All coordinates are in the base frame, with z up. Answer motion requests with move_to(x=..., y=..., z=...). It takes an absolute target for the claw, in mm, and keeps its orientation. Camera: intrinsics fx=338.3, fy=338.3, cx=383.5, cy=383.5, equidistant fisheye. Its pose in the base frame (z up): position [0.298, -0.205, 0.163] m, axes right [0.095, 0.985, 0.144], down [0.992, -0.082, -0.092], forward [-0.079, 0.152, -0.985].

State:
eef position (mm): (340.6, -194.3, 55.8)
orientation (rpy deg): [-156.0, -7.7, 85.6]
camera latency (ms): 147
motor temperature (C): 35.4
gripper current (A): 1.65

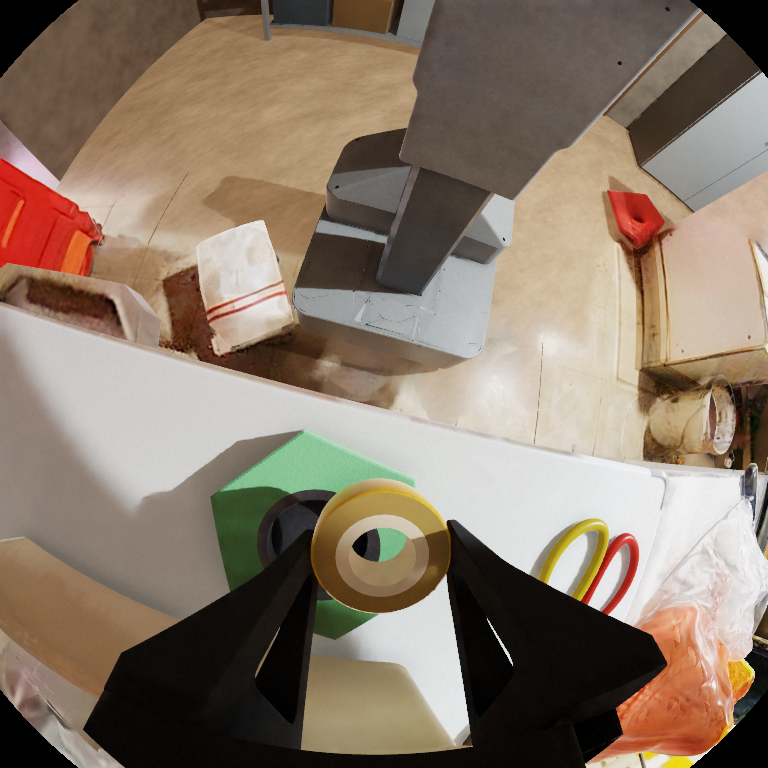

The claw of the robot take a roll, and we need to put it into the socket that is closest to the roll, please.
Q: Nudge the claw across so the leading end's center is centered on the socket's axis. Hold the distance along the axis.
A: move_to(x=353.6, y=-218.1, z=55.8)
